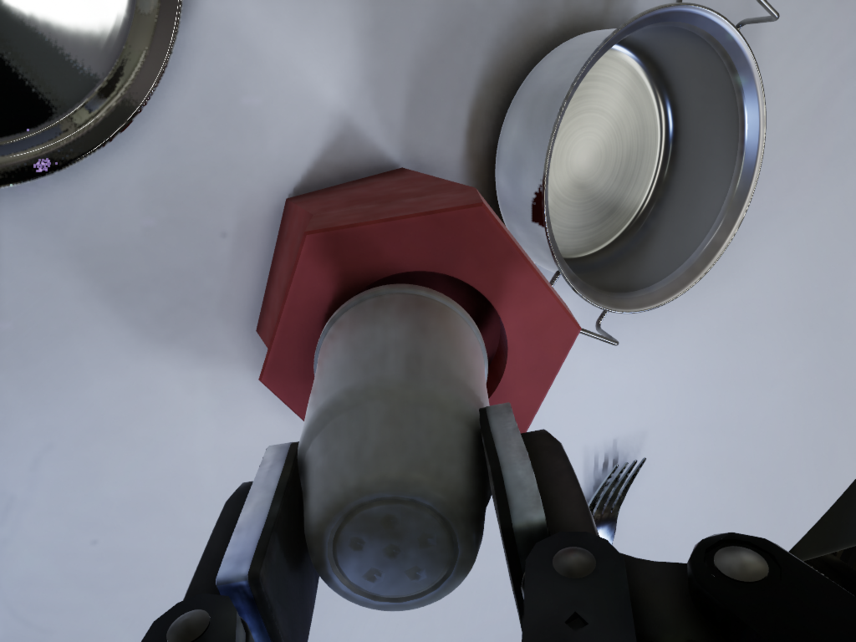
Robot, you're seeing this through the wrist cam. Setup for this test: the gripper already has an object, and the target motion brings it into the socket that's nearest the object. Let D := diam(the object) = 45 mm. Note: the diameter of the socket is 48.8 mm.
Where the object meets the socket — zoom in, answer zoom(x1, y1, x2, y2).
zoom(240, 80, 740, 580)
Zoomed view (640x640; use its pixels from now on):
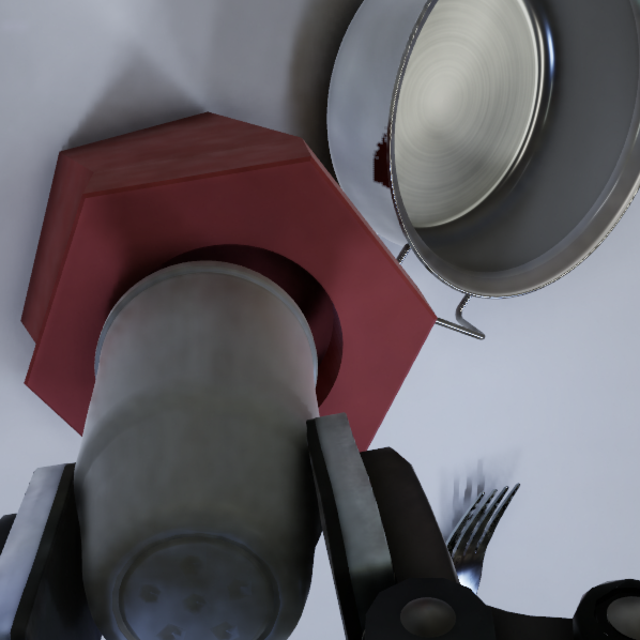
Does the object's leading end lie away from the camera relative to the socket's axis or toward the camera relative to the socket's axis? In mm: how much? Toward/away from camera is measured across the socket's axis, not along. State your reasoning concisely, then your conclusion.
Leading end at (207, 362), socket at (229, 352)
Gap along the axis ≈ 4.6 mm
Pushed straight in, it lands at (207, 352)
Its miss has a component of 0.8 px toward the camera
Scale that way ≈ 4.16 px/mm
Offset = 0.8 / 4.16 = 0.2 mm
Answer: Toward, 0.2 mm
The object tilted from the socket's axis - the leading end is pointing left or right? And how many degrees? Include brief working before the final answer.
Leading end at (207, 362)
50 mm back along its center line: (201, 502)
If it were straight, that would be at (207, 521)
The difference has a component of 5.1 px left
At about 6.75 px/mm, that's 5.1 / 6.75 = 0.8 mm
Its rear end leans asin(0.8 / 50) = 1° that way, so its leading end points right
Answer: Right, 1°
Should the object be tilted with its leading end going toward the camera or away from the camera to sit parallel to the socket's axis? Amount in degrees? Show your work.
If it were straight, the object would be seen about 28° from end-on
It's seen about 24° from end-on
Its rear end leans 28 - 24 = 4° toward the camera, so its leading end points away from the camera
Answer: Toward, 4°
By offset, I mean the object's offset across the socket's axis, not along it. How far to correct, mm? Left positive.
-4.7 mm
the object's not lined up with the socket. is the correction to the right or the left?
to the right
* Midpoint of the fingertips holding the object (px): (204, 481)
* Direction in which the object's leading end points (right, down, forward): [-0.02, -0.35, 0.94]
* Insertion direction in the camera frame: [-0.04, -0.41, 0.91]
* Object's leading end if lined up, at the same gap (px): (229, 362)
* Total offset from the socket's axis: 4.7 mm
